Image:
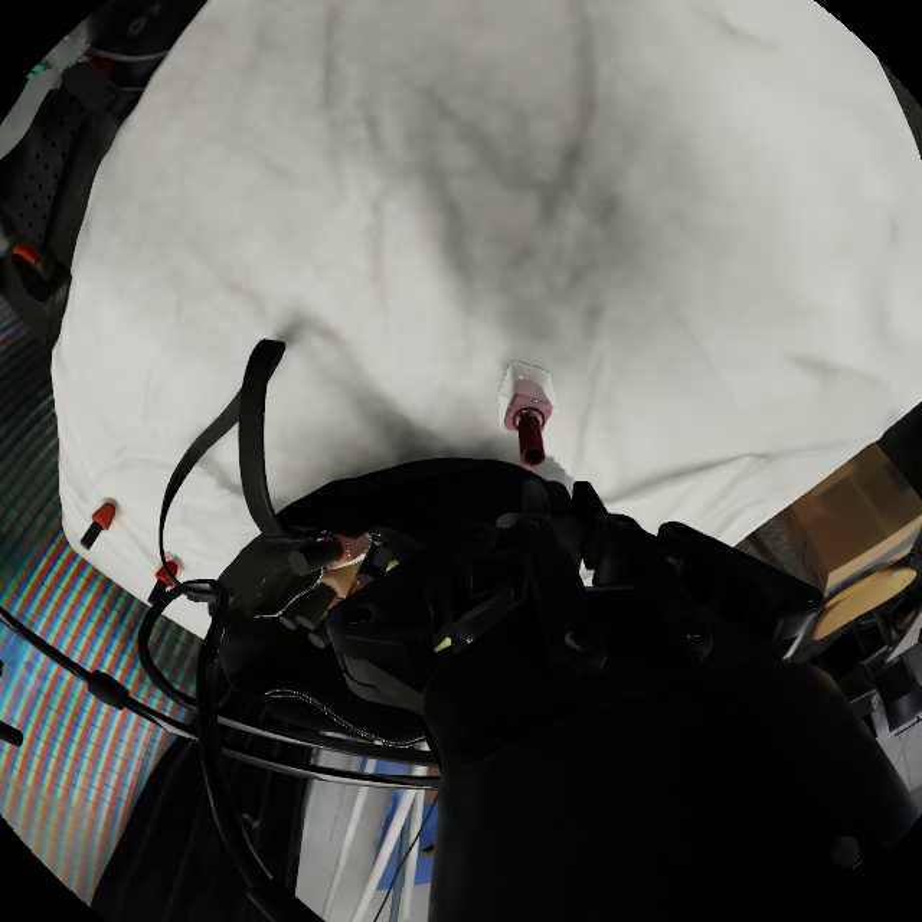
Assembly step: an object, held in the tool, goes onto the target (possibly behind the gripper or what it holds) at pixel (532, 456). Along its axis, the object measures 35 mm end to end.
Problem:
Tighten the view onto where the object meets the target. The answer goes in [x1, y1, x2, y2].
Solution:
[430, 380, 630, 580]
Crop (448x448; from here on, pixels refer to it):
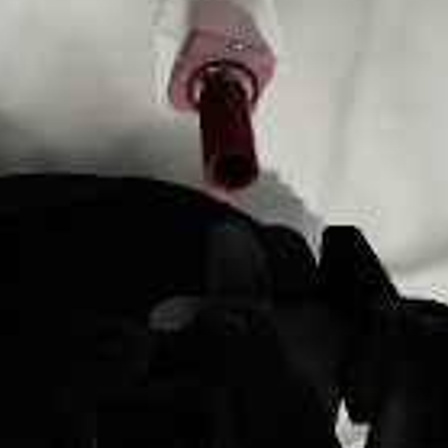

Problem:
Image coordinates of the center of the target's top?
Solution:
(231, 171)

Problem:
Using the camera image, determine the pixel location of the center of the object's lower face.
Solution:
(271, 261)

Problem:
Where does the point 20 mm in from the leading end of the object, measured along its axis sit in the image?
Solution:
(287, 307)

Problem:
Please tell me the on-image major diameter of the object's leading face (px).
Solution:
81

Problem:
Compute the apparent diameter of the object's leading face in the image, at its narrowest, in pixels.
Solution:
72

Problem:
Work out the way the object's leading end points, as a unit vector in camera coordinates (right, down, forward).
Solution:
[0.06, -0.34, 0.94]

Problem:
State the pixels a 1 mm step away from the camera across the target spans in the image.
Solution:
3.4

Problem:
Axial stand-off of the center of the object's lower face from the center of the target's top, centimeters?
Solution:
2.50 cm

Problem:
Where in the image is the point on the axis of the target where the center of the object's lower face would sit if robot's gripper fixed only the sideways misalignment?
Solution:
(240, 250)

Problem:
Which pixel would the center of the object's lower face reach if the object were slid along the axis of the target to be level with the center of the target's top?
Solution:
(260, 182)

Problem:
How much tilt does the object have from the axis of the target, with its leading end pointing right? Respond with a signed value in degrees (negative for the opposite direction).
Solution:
-5

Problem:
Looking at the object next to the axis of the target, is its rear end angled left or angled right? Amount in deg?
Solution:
5° right

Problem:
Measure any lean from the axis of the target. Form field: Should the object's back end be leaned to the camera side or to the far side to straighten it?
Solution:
The back end should be leaned 20° to the far side.

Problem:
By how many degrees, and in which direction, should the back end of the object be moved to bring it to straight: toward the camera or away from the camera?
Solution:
20°, away from the camera

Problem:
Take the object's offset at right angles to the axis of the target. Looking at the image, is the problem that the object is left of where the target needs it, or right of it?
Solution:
It's right of it.

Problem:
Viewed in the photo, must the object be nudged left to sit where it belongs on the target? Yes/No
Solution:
Yes

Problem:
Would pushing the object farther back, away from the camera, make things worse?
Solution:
Yes

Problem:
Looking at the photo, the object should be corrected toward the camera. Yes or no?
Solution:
Yes
